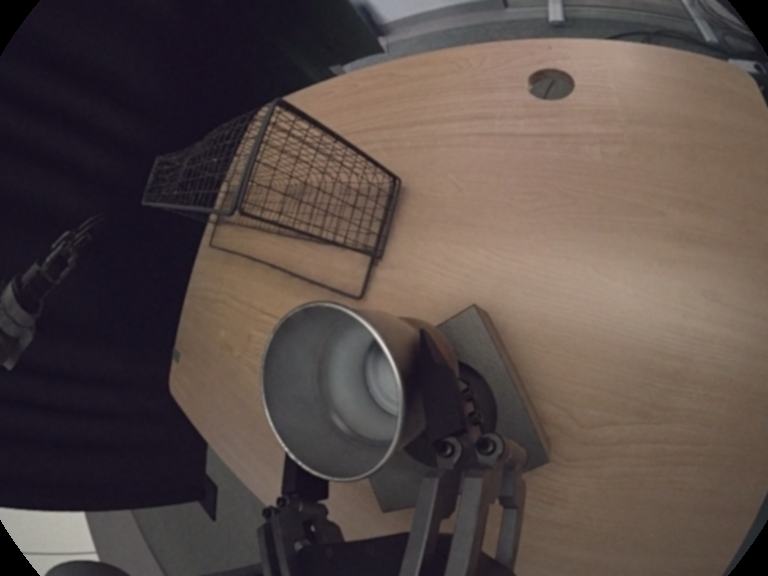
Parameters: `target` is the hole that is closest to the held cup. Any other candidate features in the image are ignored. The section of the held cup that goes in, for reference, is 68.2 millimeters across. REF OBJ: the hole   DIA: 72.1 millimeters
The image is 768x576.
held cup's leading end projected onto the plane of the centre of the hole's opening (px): [411, 370]
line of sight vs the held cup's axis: 27°
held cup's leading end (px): [407, 370]
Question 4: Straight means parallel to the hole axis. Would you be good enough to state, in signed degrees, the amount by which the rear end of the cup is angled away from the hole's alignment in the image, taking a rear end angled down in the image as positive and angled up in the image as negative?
+7°
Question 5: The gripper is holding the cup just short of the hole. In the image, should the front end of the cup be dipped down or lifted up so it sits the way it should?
down
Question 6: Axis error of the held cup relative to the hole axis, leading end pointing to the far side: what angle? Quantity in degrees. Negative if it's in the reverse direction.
0
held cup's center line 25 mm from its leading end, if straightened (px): [386, 371]
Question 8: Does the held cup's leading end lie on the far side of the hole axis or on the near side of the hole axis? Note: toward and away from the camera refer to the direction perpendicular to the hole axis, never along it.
far side
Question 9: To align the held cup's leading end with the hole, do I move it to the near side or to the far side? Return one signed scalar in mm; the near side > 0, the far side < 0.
13.8
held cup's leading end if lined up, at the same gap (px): [436, 416]
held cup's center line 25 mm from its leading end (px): [387, 376]
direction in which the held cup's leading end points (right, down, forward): [0.49, 0.10, 0.86]
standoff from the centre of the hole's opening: 6.8 mm
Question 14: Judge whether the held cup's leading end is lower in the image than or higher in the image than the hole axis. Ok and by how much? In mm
31.5 mm higher
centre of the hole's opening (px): [440, 414]
